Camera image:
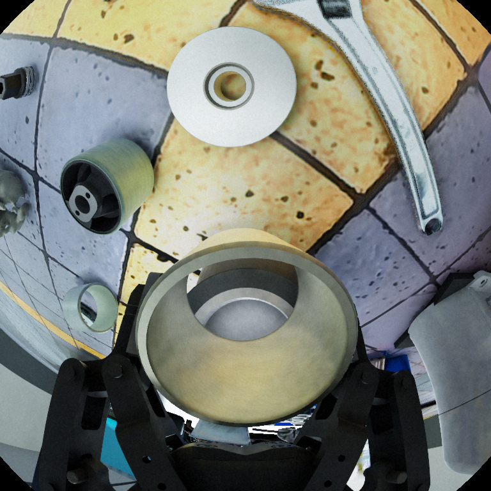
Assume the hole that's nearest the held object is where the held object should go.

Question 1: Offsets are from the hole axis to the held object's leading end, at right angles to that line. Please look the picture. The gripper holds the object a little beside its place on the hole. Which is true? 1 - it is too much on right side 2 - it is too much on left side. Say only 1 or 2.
1

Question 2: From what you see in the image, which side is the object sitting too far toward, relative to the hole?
The right

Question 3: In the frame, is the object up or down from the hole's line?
It's up from the line in the frame.

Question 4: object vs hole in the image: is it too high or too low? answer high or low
high

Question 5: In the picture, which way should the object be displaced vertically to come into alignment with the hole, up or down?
Down

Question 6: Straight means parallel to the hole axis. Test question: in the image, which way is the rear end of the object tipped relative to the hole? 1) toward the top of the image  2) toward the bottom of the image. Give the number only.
2

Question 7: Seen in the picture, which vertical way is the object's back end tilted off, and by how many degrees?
Down, 26°

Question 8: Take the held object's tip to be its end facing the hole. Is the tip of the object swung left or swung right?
It's swung left.
